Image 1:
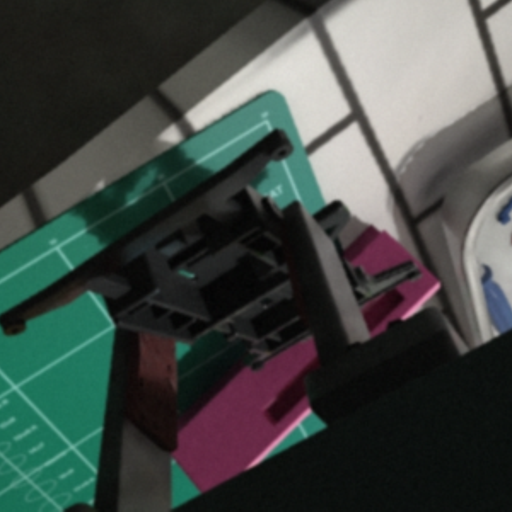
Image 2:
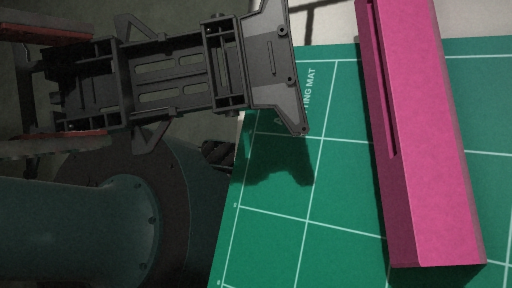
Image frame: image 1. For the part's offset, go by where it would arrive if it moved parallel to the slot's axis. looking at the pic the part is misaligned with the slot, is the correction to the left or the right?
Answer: to the left
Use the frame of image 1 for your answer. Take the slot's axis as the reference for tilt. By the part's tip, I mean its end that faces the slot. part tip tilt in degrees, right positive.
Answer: 10
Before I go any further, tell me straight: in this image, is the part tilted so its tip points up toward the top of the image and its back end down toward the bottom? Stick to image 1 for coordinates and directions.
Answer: No
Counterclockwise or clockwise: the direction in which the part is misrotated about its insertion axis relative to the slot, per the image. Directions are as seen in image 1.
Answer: clockwise
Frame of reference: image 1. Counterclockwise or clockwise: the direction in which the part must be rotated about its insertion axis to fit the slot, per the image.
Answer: counterclockwise
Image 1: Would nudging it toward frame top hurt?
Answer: Yes
